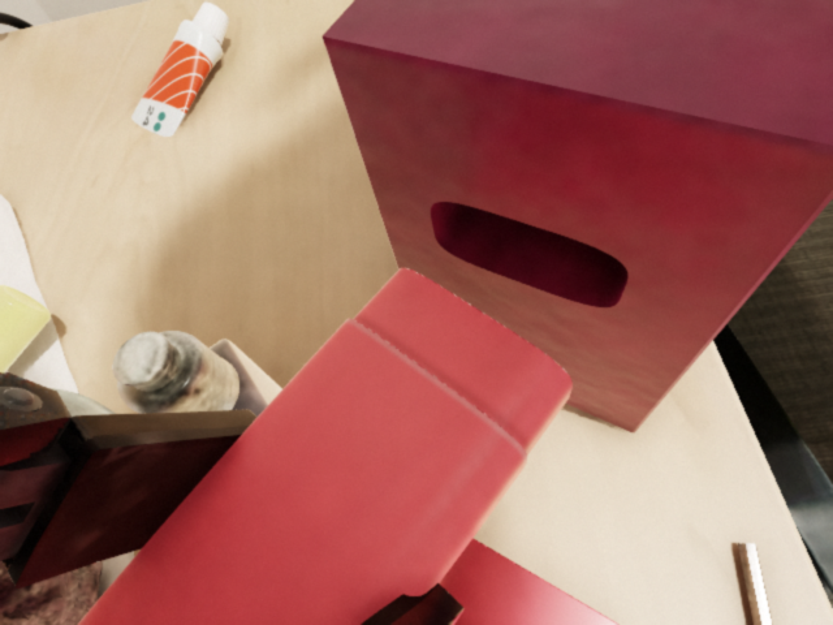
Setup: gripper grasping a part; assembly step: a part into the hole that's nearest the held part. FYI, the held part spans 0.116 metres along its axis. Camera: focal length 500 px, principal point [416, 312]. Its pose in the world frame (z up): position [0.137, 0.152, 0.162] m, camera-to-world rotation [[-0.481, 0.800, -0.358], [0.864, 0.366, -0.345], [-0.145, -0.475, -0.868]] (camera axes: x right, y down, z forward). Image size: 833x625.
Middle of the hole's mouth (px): [521, 255]
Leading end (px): [480, 331]
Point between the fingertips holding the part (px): [323, 542]
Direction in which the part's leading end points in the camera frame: [0.64, -0.72, 0.27]
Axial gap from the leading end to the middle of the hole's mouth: 0.0197 m
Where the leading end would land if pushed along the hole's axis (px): [521, 254]
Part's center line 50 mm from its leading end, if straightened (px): [342, 588]
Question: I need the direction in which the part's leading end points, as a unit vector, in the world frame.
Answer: [-0.98, 0.19, 0.01]
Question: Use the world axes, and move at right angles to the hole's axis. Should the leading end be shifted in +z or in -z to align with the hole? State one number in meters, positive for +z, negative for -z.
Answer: -0.0001
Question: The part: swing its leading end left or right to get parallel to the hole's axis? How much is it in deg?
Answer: Left, 11°
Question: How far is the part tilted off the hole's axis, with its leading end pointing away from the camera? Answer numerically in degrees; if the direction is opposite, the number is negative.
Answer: -3
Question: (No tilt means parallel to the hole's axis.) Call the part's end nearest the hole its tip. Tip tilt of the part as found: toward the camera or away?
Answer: As found, the tip is tilted 3° toward the camera.
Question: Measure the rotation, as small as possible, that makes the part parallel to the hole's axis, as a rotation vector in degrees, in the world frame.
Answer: [0, -1, 11]
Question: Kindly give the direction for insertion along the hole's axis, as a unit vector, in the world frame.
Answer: [-1.00, 0.00, 0.00]
